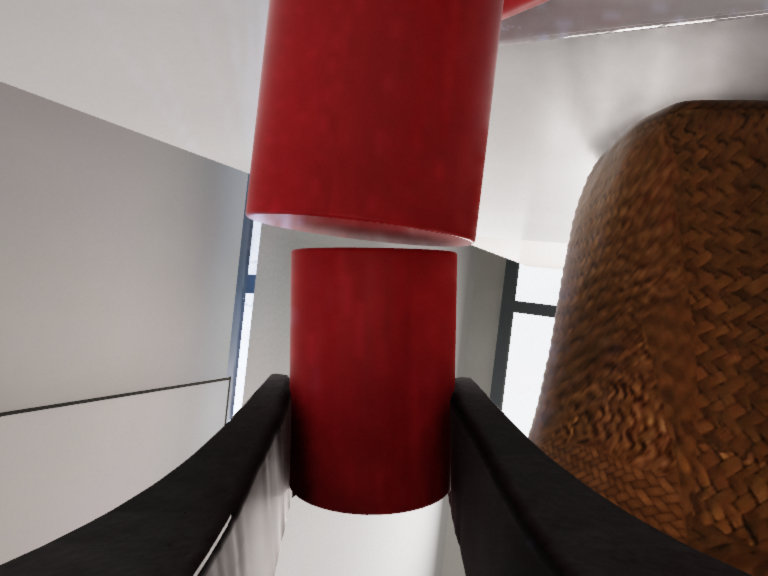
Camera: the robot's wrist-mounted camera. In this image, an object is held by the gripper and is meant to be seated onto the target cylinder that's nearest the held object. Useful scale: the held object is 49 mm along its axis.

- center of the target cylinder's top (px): (361, 232)
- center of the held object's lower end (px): (374, 251)
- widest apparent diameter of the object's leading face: 166 px
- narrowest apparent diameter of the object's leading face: 7 px
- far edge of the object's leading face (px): (372, 254)
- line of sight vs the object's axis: 87.7°
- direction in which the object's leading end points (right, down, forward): [0.02, -1.00, -0.03]
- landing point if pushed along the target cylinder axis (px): (375, 236)
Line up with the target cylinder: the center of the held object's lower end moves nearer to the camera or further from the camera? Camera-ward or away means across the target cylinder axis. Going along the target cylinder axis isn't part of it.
nearer
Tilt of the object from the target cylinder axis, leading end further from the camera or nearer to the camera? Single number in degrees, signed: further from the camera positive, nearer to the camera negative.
-0.5
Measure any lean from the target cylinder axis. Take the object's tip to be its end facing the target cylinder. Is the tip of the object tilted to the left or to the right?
The tip is tilted to the left.
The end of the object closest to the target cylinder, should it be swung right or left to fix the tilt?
It should be swung right.
